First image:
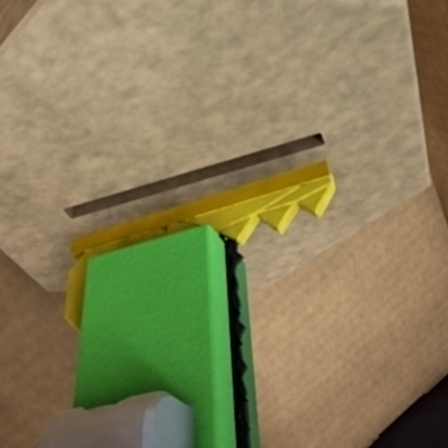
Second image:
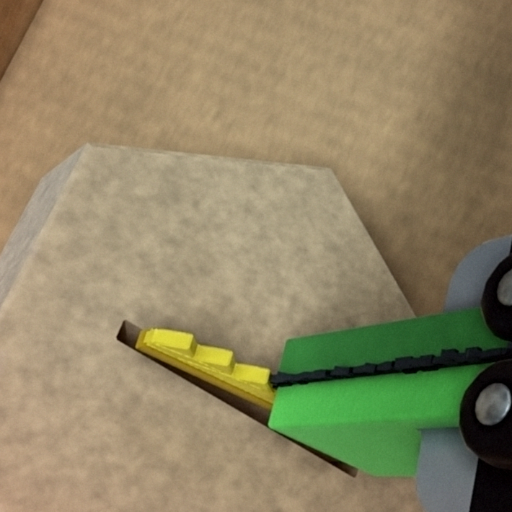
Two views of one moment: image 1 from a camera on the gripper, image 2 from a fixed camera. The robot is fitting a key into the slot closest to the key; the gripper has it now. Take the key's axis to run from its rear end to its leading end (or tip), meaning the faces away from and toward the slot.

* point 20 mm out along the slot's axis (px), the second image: x=319, y=387
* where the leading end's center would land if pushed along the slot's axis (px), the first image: x=190, y=176
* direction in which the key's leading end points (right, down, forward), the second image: [-0.60, 0.18, 0.78]
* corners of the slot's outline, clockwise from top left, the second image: x=124, y=318, x=361, y=459, x=355, y=478, x=115, y=339
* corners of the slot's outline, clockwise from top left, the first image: x=62, y=209, x=321, y=132, x=324, y=144, x=71, y=219
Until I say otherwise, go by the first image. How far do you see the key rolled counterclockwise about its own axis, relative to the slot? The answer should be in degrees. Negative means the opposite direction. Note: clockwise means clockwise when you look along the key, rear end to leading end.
6.4
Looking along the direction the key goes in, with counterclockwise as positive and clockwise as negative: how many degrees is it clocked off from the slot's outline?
6.4°
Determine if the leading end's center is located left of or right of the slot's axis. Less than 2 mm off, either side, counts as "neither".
neither
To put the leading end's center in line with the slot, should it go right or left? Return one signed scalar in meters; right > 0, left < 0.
-0.0001
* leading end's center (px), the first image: x=194, y=205
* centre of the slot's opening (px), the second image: x=246, y=403
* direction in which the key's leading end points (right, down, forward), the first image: [-0.03, -0.73, 0.69]
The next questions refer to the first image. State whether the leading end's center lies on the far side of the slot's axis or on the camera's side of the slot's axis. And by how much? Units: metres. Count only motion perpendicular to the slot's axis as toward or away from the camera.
0.0005 m to the camera's side
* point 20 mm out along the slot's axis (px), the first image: x=201, y=272
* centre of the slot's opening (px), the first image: x=190, y=177
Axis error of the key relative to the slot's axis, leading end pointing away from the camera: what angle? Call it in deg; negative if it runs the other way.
0.7
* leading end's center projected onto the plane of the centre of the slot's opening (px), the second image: x=244, y=404
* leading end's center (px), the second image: x=267, y=400
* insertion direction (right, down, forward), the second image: [-0.57, 0.23, 0.79]
